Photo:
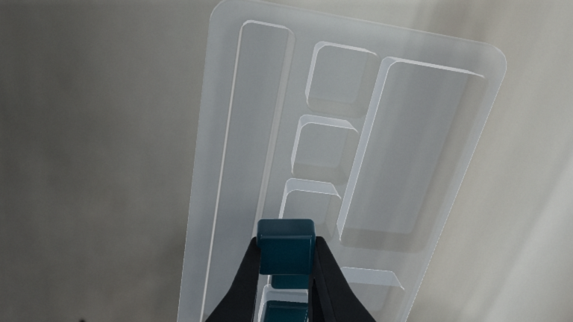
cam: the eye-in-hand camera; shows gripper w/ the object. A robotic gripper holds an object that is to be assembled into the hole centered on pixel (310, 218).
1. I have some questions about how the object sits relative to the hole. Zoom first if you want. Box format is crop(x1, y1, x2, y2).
crop(180, 102, 400, 322)
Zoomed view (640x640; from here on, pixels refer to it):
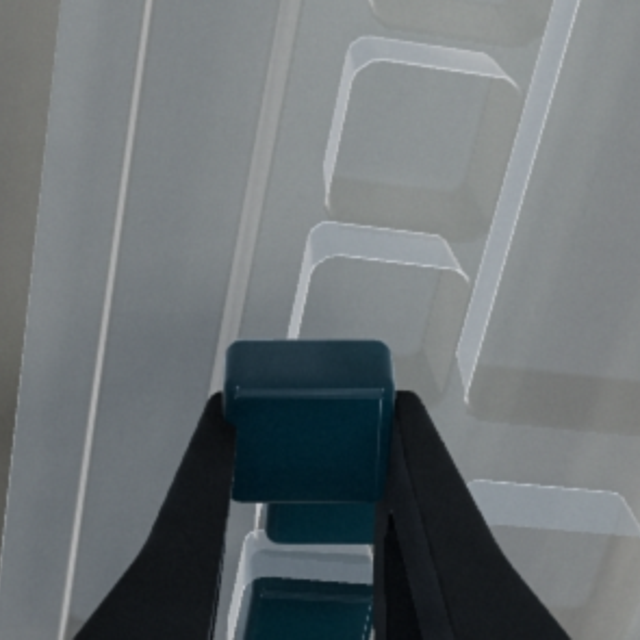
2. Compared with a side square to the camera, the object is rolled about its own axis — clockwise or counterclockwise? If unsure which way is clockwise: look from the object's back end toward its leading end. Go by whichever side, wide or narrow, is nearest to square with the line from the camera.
clockwise
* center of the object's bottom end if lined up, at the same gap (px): (391, 386)
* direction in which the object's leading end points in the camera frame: [-0.02, -0.54, 0.84]
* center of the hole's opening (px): (379, 337)
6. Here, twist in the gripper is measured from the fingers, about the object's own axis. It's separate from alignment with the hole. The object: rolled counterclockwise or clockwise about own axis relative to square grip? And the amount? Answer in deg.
5° counterclockwise
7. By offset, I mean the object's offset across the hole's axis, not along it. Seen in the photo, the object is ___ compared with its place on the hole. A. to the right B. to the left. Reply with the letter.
B
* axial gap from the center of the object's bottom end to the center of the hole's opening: 11.3 mm
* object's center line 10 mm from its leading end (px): (308, 451)
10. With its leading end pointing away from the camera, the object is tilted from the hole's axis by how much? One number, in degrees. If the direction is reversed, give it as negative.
-6
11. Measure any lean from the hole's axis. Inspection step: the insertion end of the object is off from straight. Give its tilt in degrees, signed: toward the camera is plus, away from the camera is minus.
6°
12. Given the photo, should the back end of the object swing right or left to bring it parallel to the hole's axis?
right
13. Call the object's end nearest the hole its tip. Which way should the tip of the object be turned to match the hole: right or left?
Left
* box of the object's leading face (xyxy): [226, 332, 390, 451]
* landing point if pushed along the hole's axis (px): (299, 344)
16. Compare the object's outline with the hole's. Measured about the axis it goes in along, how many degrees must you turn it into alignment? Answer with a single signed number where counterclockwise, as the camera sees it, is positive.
-10 degrees
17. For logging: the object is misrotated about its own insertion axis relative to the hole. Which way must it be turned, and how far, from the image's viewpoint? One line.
clockwise 10 degrees
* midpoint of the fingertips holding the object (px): (309, 419)
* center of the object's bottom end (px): (307, 394)
